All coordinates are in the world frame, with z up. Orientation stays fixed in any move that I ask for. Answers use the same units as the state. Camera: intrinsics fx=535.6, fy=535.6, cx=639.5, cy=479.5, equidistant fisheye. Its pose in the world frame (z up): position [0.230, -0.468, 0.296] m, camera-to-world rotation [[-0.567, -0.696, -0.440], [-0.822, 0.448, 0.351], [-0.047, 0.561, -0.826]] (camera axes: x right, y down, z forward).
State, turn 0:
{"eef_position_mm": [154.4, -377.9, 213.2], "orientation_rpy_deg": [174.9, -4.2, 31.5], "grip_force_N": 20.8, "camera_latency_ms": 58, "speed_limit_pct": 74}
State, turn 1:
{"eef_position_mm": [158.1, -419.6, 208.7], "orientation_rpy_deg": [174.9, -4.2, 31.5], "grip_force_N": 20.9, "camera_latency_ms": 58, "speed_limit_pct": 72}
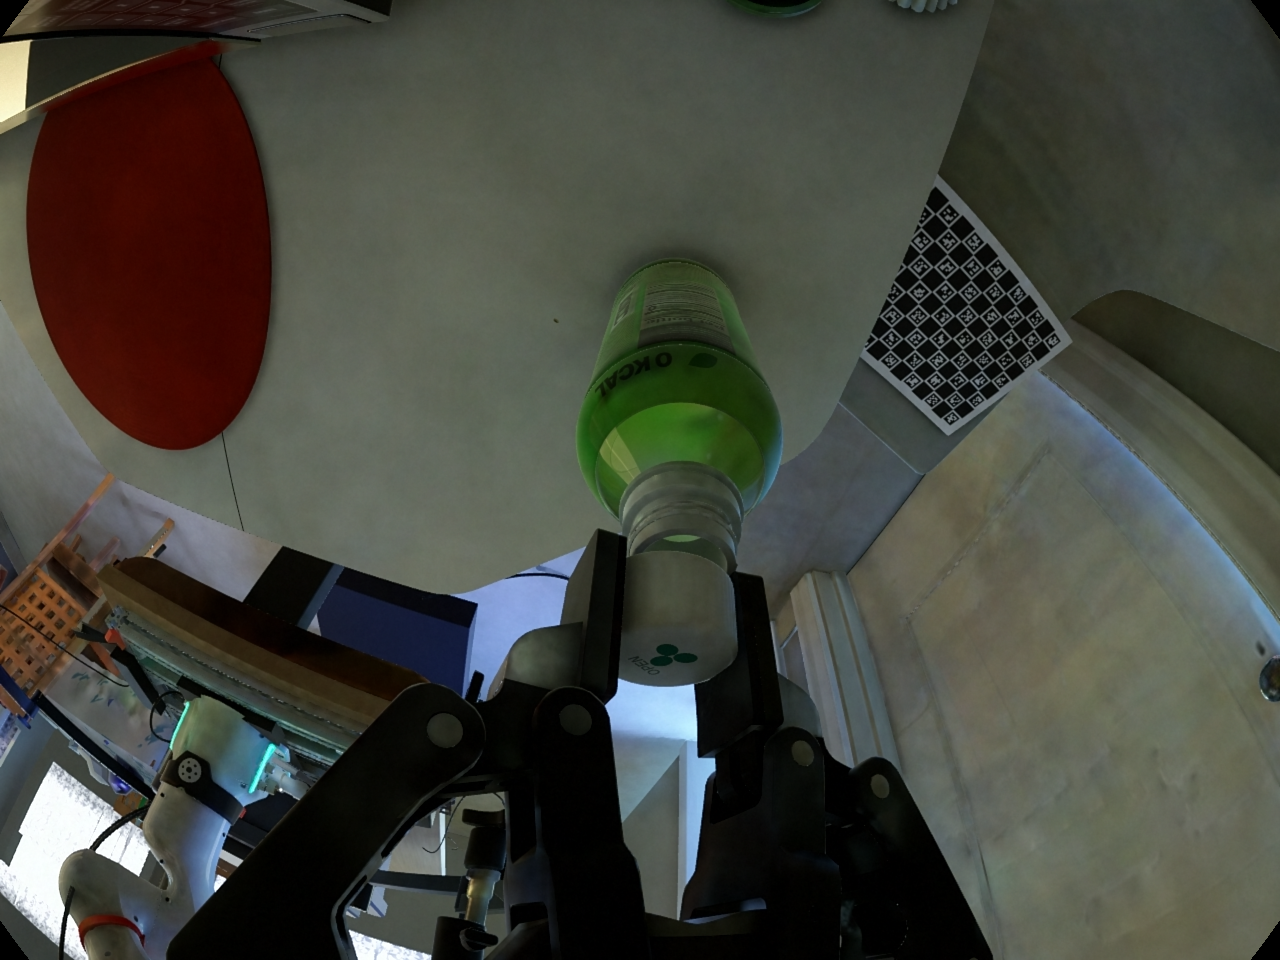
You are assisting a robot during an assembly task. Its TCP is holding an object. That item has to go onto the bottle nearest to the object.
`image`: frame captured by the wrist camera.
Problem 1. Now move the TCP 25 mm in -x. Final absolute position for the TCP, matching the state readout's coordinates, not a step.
[133.1, -419.6, 208.7]

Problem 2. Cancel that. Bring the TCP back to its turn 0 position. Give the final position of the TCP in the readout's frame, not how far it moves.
[154.4, -377.9, 213.2]
